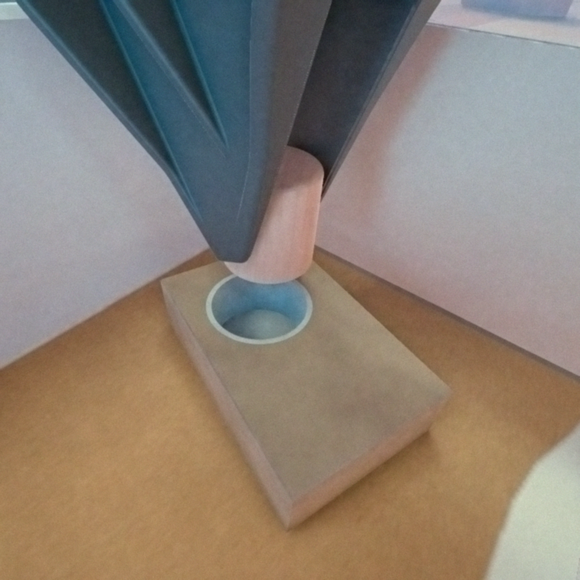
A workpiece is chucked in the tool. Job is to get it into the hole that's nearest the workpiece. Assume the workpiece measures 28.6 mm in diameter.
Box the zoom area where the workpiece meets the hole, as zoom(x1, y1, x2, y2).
zoom(150, 150, 400, 400)
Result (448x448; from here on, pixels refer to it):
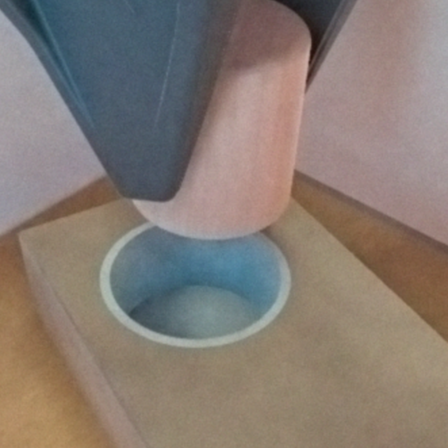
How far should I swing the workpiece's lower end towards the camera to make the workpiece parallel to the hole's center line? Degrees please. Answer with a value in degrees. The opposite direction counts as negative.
+1
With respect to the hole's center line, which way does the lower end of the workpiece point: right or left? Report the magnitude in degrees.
0°
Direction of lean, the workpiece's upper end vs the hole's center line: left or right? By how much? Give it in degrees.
0°
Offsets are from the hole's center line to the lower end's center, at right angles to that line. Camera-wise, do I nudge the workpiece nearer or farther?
nearer
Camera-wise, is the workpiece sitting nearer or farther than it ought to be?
farther
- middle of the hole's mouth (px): (196, 273)
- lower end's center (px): (210, 186)
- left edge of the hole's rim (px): (110, 271)
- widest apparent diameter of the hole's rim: 171 px
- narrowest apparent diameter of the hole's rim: 120 px
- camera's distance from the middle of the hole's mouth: 12.1 cm
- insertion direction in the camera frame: [-0.06, 0.74, 0.67]
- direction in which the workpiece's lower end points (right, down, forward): [-0.07, 0.73, 0.68]
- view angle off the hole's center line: 46°
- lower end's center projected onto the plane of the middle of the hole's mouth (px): (209, 232)
